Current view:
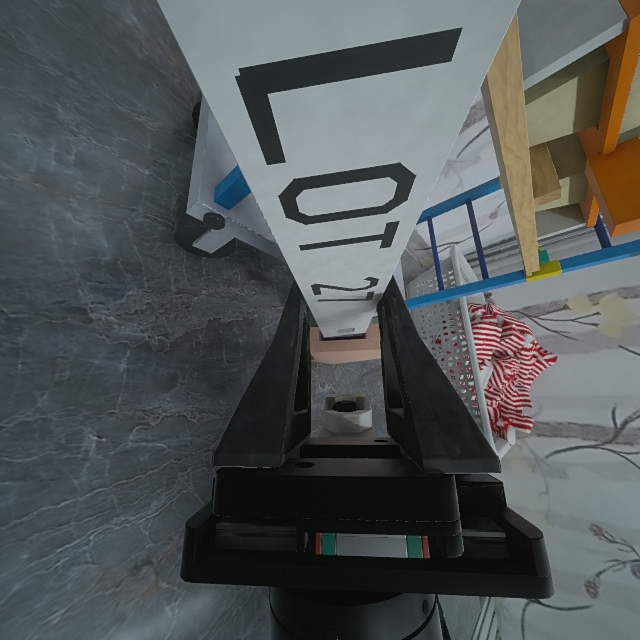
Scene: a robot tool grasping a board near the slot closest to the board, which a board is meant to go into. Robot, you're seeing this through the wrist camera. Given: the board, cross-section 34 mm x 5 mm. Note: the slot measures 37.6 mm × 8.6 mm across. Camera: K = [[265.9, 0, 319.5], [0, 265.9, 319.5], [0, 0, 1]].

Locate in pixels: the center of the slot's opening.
[342, 334]
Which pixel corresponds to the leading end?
[344, 332]
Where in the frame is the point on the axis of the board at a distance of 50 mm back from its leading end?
[344, 319]
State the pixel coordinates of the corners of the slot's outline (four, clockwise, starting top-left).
[320, 331], [364, 328], [365, 338], [320, 340]
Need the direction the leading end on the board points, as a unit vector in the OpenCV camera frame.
[0.09, 0.21, 0.97]
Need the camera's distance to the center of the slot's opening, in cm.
22.9 cm
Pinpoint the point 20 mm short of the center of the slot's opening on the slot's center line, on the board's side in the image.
[341, 328]
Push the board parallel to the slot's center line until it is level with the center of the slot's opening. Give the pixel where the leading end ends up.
[344, 335]
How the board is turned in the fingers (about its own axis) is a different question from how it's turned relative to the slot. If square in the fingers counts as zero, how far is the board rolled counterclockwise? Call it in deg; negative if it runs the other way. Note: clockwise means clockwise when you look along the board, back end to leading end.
5
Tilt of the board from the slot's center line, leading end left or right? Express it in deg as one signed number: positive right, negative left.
-1
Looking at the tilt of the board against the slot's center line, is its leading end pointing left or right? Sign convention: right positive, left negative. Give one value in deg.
-1
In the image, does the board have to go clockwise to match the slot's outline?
Yes.
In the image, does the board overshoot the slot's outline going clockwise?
No.
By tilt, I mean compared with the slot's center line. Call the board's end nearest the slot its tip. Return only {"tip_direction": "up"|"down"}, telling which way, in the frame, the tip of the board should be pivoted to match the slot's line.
{"tip_direction": "down"}
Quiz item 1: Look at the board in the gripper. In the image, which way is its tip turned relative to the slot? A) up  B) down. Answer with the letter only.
A
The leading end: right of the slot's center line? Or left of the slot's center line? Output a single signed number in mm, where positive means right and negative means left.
1.6
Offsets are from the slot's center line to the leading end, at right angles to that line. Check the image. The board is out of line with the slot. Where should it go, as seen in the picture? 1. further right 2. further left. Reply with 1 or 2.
2
